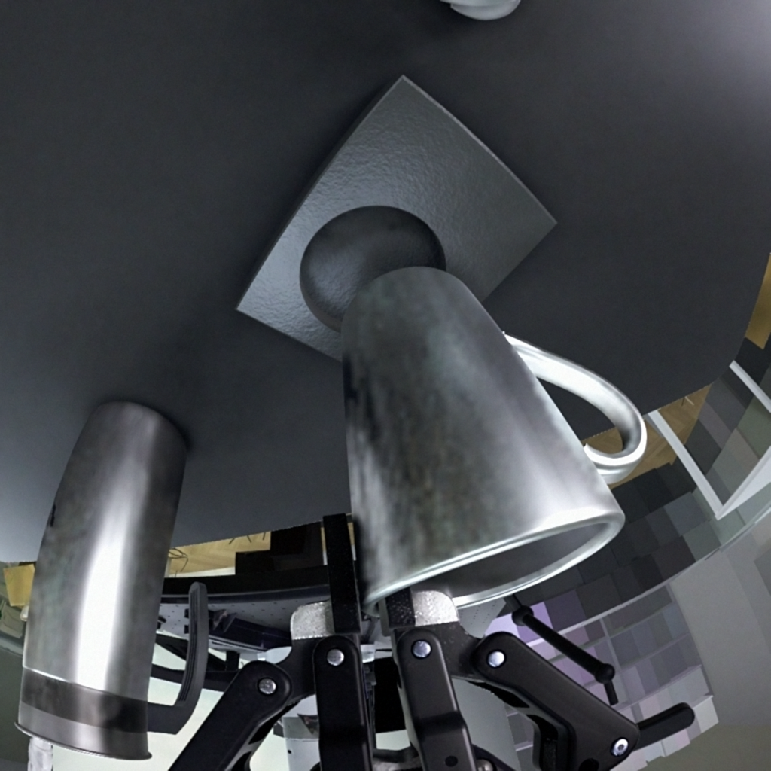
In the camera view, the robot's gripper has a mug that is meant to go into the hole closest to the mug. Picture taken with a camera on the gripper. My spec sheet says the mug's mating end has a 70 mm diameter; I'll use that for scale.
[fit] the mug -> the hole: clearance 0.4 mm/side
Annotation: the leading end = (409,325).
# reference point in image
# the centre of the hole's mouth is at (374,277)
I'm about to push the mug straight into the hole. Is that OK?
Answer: No. Tilt the mug's back end 5 deg nearer to the camera, pivoting on its leading end. Move the mug 8.1 mm to the left and 27.4 mm nearer to the camera. Then guide it straight in.
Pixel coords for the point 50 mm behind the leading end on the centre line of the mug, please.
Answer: (437,400)
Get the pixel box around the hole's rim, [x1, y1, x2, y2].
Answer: [299, 205, 446, 338]
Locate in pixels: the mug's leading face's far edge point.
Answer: (423,369)
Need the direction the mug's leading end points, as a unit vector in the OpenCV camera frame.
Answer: [-0.18, -0.72, 0.67]
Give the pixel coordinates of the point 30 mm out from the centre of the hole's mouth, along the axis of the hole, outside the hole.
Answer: (384,308)
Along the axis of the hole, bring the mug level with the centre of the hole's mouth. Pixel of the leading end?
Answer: (406,316)
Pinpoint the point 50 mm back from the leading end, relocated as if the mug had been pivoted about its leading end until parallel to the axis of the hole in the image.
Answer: (435,392)
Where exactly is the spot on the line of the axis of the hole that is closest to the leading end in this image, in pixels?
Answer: (376,284)
